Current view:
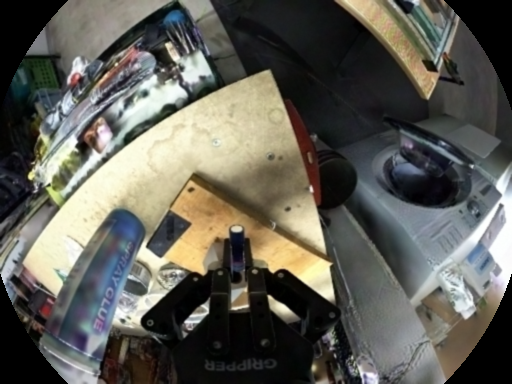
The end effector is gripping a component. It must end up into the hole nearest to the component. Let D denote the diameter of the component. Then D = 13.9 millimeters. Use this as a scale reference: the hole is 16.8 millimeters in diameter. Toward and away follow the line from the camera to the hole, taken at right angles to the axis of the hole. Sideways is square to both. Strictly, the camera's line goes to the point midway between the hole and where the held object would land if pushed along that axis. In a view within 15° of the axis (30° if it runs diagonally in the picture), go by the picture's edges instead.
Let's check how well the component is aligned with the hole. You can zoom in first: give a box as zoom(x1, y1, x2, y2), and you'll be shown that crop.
zoom(190, 220, 290, 320)
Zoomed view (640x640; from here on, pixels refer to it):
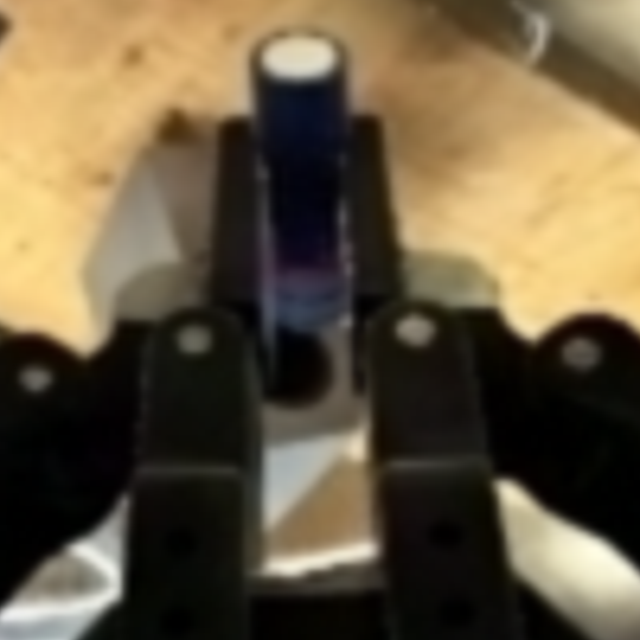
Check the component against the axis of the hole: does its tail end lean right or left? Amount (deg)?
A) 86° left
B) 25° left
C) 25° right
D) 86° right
B
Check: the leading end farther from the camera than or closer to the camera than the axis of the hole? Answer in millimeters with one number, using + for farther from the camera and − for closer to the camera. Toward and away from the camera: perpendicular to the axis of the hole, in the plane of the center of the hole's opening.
-1.5
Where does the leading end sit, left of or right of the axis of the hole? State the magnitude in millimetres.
1.0 mm left
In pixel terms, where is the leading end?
[310, 306]
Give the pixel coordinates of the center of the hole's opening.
[279, 357]
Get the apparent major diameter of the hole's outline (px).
97
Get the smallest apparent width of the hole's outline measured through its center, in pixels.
73
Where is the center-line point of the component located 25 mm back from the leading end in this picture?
[304, 193]
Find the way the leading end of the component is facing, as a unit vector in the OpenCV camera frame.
[-0.02, 0.92, 0.40]
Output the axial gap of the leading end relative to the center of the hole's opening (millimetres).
17.2
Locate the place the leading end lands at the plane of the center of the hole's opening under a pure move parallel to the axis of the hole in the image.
[270, 359]
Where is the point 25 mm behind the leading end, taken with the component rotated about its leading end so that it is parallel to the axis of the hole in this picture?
[376, 216]
